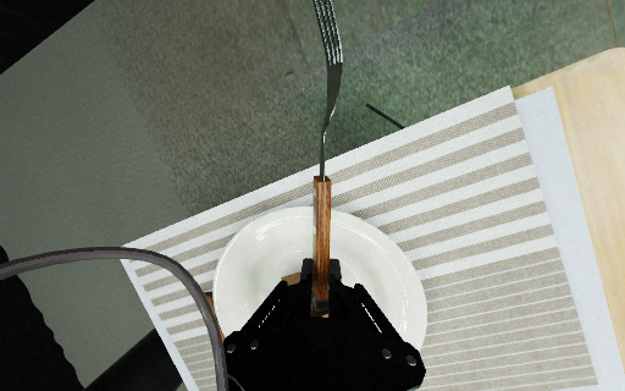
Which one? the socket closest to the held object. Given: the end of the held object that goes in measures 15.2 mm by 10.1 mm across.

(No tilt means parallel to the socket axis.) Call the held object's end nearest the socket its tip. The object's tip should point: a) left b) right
b
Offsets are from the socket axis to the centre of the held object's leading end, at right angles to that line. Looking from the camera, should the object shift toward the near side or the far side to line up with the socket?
Near side
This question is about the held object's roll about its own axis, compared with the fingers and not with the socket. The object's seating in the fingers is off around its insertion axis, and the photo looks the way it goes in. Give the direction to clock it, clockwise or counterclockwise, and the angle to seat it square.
clockwise, 16°
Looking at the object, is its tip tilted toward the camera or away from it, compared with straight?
away
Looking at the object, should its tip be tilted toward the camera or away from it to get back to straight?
toward
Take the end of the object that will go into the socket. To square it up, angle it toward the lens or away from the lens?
Toward the lens
